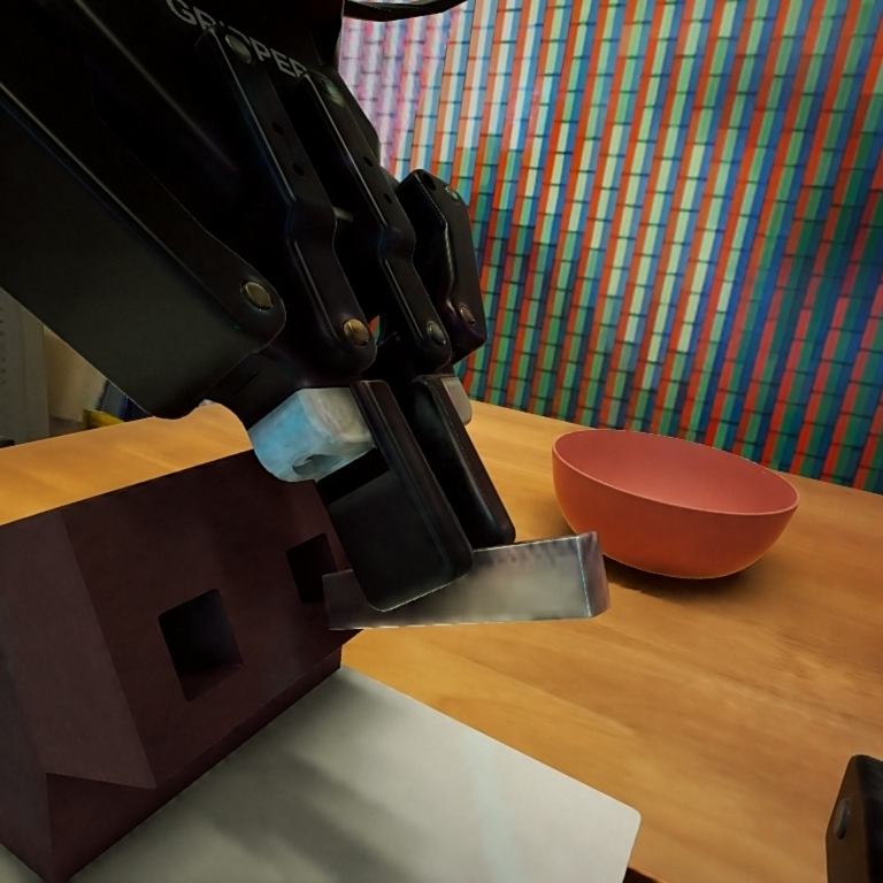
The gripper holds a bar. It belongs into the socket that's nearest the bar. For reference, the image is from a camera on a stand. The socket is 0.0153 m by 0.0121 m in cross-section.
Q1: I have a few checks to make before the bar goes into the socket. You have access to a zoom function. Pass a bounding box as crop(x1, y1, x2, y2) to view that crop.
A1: crop(210, 430, 520, 740)
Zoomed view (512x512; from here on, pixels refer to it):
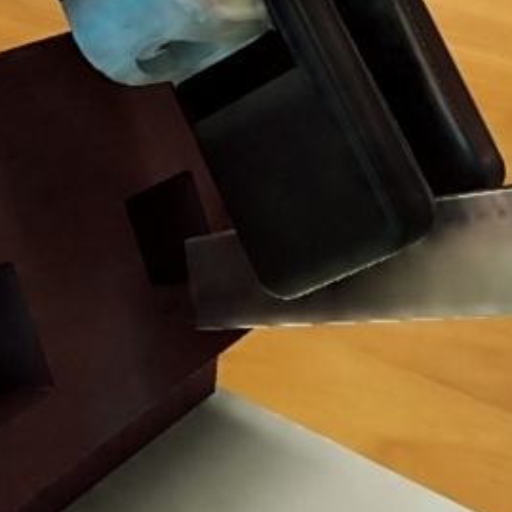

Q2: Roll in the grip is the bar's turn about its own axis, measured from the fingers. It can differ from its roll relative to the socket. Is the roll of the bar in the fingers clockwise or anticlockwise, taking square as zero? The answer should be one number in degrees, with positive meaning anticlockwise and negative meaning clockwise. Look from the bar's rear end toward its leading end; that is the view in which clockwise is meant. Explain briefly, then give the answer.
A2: Across its leading end, its midline runs from (206, 234) to (218, 324)
Square in the fingers, that would run from (201, 235) to (222, 322)
So it's rolled about 8° clockwise
Answer: -8

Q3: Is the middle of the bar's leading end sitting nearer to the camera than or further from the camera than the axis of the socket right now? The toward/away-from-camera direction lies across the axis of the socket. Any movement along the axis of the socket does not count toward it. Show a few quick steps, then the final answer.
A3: Leading end at (212, 278), socket at (176, 240)
Gap along the axis ≈ 1.4 mm
Pushed straight in, it lands at (204, 279)
Its miss has a component of 24.7 px further from the camera
Scale that way ≈ 5.75 px/mm
Offset = 24.7 / 5.75 = 4.3 mm
Answer: Further

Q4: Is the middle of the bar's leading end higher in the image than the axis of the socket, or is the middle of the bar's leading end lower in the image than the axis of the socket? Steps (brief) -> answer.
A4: Leading end at (212, 278), socket at (176, 240)
Gap along the axis ≈ 1.4 mm
Pushed straight in, it lands at (204, 279)
Its miss has a component of 42.3 px toward the bottom of the picture
Scale that way ≈ 8.06 px/mm
Offset = 42.3 / 8.06 = 5.2 mm
Answer: Lower

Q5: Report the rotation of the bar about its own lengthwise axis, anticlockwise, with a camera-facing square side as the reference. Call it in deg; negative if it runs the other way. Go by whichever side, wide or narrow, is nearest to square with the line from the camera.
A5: 7

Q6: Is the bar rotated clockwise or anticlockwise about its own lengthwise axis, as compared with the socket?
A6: Clockwise

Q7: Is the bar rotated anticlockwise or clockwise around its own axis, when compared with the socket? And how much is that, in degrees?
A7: Clockwise, 14 degrees

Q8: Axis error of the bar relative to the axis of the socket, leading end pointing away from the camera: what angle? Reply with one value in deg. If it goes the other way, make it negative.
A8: 0

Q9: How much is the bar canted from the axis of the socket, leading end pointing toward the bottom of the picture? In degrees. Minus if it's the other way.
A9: 0
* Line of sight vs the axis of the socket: 44 degrees
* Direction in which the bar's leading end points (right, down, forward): [-0.81, 0.21, 0.55]
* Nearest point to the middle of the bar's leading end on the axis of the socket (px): (184, 239)
